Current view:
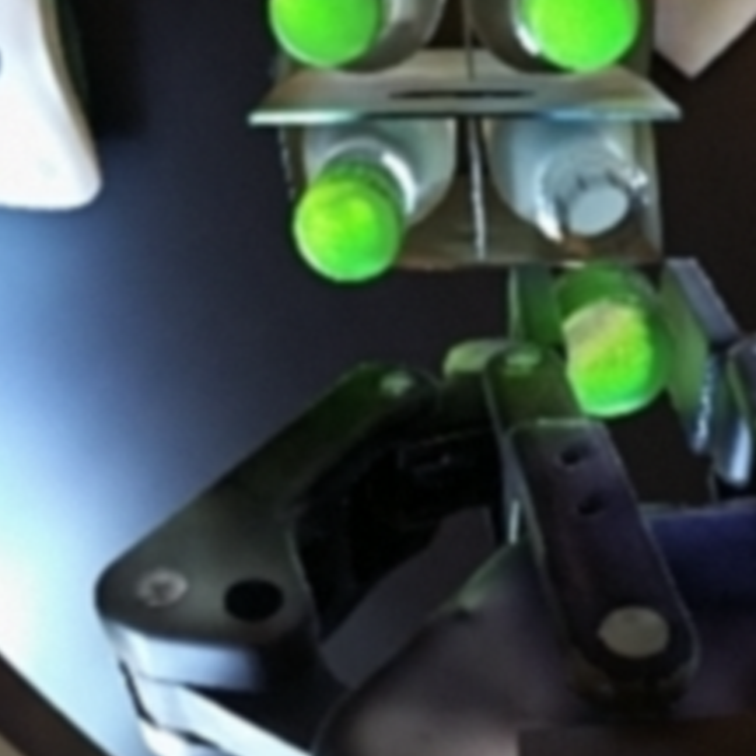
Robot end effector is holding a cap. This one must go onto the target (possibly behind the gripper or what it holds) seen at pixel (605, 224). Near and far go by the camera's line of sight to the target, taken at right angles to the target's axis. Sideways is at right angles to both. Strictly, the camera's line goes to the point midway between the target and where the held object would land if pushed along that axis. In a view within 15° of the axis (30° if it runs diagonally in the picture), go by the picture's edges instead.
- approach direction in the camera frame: [-0.05, -0.30, 0.95]
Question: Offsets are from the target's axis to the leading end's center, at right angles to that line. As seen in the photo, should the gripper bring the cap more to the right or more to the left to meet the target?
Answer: It should bring it more to the right.
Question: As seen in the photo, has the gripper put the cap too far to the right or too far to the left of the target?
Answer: It has put it too far to the left.
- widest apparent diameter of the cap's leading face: 127 px
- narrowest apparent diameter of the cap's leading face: 111 px
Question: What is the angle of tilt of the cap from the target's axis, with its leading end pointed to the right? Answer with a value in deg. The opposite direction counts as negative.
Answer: 0
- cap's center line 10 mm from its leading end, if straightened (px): [605, 339]
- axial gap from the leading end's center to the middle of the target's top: 32 mm
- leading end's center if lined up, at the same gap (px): [631, 272]
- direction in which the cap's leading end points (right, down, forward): [-0.07, -0.34, 0.94]
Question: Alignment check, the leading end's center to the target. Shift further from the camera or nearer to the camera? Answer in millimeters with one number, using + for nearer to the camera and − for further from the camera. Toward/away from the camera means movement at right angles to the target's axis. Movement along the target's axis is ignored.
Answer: 6
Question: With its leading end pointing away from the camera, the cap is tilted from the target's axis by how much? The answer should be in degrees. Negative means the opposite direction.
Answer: -3
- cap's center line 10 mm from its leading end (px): [606, 341]
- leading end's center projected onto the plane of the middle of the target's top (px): [576, 264]
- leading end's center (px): [597, 318]
